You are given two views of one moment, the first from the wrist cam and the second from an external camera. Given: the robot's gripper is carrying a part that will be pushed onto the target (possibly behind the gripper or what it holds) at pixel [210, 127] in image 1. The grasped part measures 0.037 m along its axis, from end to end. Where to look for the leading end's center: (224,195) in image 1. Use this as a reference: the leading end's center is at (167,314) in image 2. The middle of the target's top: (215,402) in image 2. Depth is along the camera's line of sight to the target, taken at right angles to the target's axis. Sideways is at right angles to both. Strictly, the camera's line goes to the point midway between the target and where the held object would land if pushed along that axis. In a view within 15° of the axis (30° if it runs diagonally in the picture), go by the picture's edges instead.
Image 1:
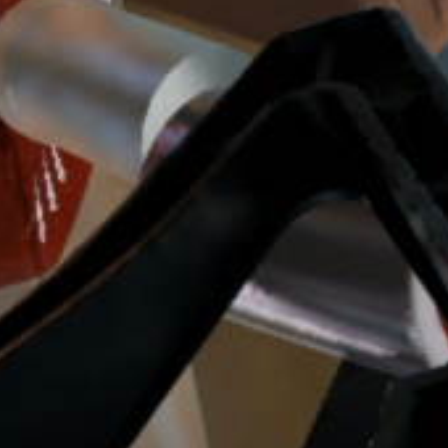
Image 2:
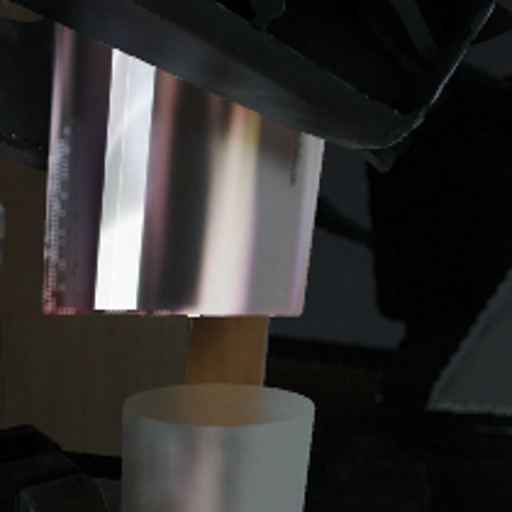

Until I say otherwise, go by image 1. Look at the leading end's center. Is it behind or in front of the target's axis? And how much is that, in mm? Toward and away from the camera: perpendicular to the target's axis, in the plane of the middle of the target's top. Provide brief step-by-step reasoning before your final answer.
Image 1: leading end at (224,195), target at (210,127)
Image 2: leading end at (167,314), target at (215,402)
Let g be the gap along the axis, d the offset away from image 1's camera, and s the offset downward in image 1
s ≈ 5.8 mm
In image 1 it looks 4.0 mm out along the axis: 0.66 g + 0.75 d - 0.02 s = 4.0
In image 2 it looks 7.9 mm out along the axis: 0.97 g - 0.1 d - 0.22 s = 7.9
Solving: g = 9.2 mm, d = -2.6 mm
So: In front, 2.6 mm
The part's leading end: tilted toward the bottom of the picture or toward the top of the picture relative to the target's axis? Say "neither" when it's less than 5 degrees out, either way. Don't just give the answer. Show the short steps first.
Leading end at (224,195)
20 mm back along its center line: (364,229)
If it were straight, that would be at (358,260)
The difference has a component of 31.1 px toward the top of the picture
At about 11.09 px/mm, that's 31.1 / 11.09 = 2.8 mm
Its back end leans asin(2.8 / 20) = 8° that way, so its leading end points toward the bottom of the picture
So: Down
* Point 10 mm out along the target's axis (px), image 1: (269,153)
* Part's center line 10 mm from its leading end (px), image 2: (176,197)
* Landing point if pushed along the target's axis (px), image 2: (163,412)
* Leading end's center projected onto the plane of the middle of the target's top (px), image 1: (171,170)
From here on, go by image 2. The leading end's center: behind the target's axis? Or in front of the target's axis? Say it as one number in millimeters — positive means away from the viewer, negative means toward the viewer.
-4.0
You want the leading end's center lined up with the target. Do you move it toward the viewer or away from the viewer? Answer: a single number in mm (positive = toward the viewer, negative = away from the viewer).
-4.0
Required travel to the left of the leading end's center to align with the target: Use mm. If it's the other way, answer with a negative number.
-4.8
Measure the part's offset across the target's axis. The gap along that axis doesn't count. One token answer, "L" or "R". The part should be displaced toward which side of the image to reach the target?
R
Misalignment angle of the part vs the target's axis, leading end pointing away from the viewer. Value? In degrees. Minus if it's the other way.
-8
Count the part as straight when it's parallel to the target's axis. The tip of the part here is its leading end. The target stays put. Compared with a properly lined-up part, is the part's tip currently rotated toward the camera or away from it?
The tip is rotated 8° toward the camera.
